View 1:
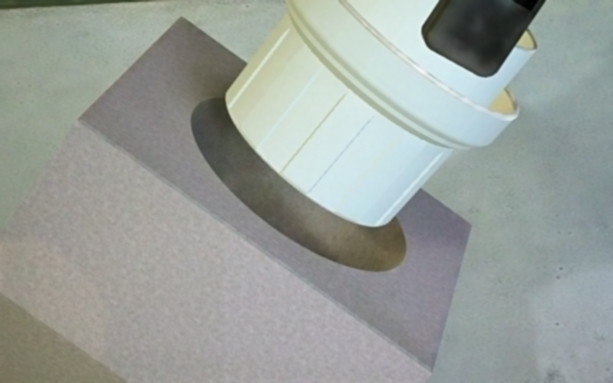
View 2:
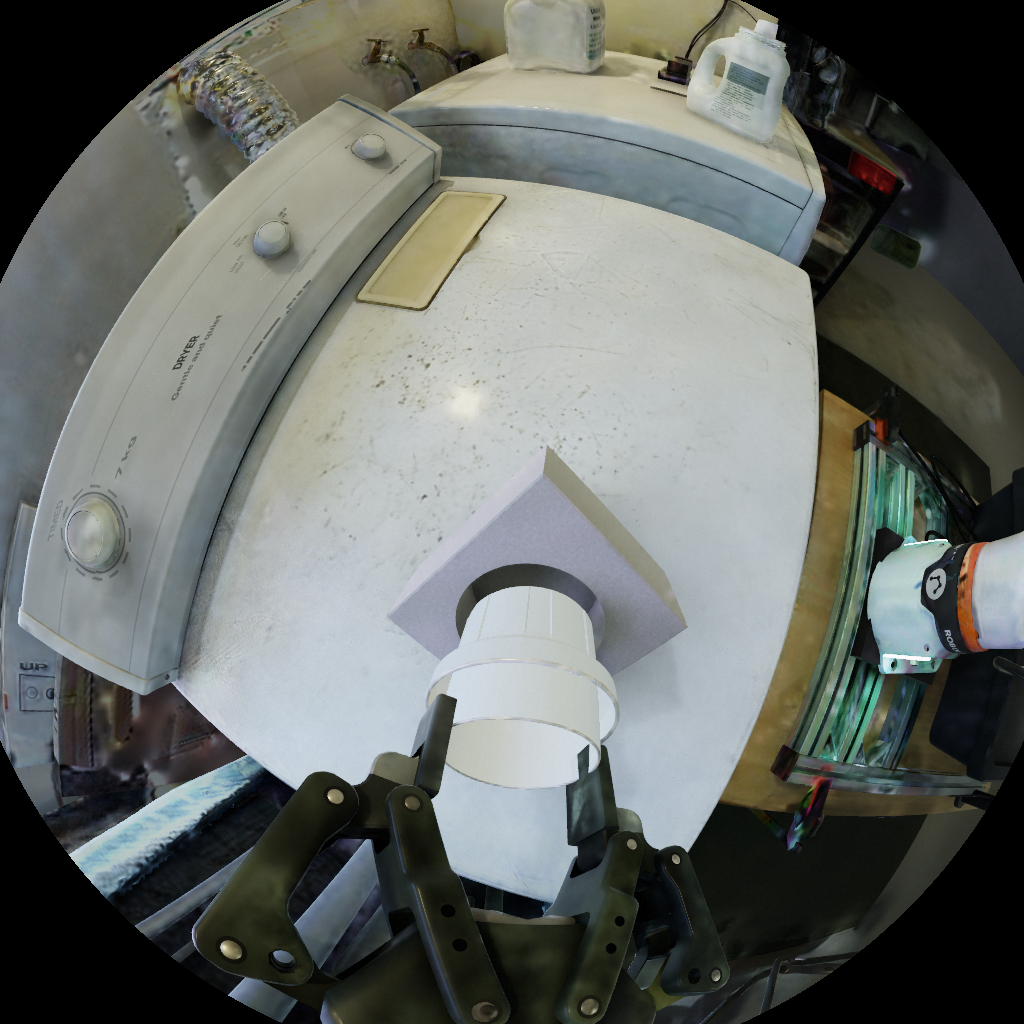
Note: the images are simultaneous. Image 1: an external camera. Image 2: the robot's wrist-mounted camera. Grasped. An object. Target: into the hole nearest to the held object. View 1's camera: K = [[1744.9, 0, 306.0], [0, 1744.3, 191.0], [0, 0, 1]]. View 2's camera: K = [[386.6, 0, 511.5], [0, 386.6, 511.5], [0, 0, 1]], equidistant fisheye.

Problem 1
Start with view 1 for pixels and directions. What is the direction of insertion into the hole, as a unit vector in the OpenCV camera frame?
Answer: [-0.55, 0.74, 0.38]
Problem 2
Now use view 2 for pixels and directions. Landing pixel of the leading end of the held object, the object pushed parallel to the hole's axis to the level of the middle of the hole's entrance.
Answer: (530, 623)
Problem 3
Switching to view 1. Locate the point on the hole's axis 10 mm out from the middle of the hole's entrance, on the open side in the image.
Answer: (320, 155)
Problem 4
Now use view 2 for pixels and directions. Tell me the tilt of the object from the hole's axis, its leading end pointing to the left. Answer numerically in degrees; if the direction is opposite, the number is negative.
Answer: 1
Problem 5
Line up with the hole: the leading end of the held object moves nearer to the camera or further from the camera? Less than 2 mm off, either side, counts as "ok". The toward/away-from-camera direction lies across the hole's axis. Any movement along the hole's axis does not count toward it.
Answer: further
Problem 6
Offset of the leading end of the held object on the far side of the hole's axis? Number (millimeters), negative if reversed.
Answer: -3.5
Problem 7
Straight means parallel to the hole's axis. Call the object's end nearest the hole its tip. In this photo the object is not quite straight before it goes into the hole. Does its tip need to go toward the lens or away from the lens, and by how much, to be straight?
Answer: Away from the lens, 5°
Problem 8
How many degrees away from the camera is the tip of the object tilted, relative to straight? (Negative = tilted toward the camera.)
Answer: -5°
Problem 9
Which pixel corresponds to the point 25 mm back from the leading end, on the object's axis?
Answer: (525, 675)
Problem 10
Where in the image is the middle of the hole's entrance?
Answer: (529, 628)
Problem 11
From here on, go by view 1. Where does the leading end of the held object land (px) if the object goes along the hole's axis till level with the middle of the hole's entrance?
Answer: (290, 178)
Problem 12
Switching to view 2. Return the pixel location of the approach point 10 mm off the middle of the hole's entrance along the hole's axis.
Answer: (527, 642)
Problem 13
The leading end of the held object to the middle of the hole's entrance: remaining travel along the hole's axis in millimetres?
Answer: 7.8 mm
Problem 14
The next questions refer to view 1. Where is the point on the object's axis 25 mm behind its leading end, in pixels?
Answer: (362, 90)
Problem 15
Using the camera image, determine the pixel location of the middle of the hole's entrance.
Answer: (300, 182)
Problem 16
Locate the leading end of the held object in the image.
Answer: (306, 157)
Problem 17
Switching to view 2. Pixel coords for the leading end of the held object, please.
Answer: (529, 633)
